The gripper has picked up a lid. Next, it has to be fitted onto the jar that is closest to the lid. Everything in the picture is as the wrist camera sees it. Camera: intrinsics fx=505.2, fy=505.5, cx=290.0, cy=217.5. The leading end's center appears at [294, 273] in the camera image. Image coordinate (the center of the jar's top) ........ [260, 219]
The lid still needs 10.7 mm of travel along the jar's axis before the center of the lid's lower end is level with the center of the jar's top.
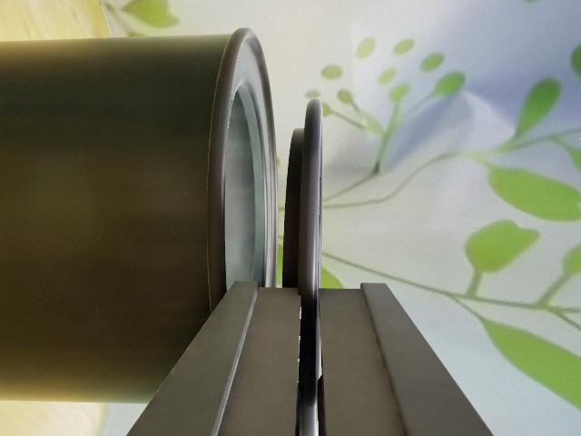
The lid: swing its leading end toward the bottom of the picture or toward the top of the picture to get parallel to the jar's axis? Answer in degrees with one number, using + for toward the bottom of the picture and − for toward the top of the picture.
+1

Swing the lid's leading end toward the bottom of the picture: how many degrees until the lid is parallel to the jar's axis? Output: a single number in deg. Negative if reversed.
+1

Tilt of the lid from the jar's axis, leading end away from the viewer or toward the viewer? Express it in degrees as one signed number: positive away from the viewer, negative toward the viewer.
0

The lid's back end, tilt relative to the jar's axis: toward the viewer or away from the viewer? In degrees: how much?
0 degrees

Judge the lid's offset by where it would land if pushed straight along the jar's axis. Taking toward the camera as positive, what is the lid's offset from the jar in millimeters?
13.5 mm

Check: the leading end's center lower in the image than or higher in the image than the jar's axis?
lower

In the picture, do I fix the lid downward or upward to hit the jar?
Fix it upward in the picture.
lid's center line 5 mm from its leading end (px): [314, 273]
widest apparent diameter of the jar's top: 383 px
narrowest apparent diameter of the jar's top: 55 px
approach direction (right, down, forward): [-1.00, 0.00, 0.08]
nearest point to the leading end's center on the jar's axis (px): [298, 219]
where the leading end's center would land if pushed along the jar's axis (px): [253, 273]
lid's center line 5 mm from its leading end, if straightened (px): [314, 273]
